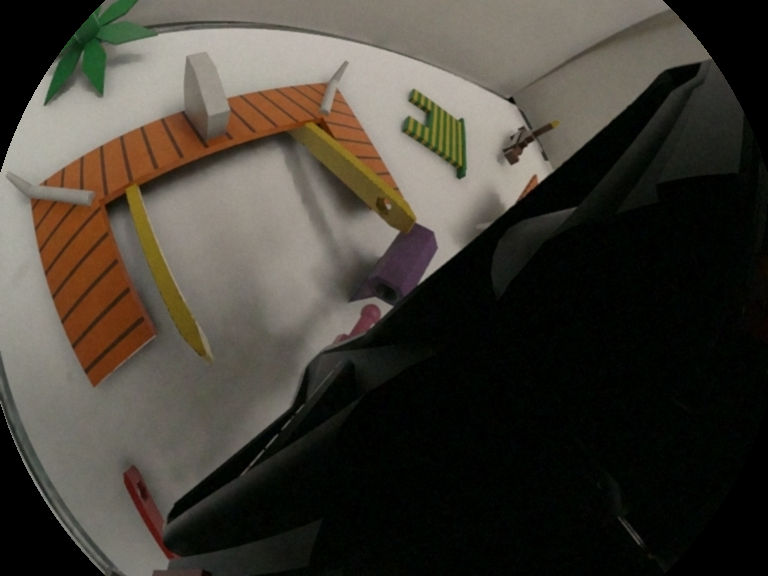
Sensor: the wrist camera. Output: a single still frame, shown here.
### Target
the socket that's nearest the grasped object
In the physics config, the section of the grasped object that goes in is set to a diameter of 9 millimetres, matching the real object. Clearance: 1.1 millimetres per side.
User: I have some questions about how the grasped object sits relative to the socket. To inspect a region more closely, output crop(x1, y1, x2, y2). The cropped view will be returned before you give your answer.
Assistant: crop(330, 260, 430, 360)
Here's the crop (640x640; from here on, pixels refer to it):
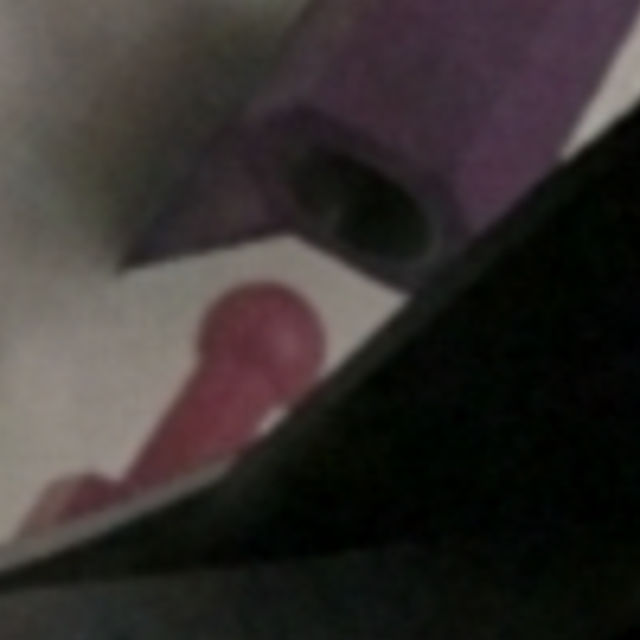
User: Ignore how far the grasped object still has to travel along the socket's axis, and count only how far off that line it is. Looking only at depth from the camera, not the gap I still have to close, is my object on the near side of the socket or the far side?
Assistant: It's on the far side.
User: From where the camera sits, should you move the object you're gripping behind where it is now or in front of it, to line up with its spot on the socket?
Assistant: In front
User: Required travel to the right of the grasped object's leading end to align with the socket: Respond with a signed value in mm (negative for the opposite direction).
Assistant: 0.4
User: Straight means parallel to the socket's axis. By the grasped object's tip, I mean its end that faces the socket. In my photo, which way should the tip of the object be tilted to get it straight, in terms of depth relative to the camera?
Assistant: Toward the camera
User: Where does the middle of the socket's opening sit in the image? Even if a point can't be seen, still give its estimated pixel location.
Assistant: (357, 205)
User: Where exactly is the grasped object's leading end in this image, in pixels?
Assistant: (291, 298)
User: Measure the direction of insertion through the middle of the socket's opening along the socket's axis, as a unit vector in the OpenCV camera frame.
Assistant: [0.47, -0.74, 0.48]
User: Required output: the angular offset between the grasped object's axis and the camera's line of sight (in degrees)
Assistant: 58
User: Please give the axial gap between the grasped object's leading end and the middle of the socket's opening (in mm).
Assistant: 5.1
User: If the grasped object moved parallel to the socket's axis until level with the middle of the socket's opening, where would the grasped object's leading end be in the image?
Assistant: (327, 242)
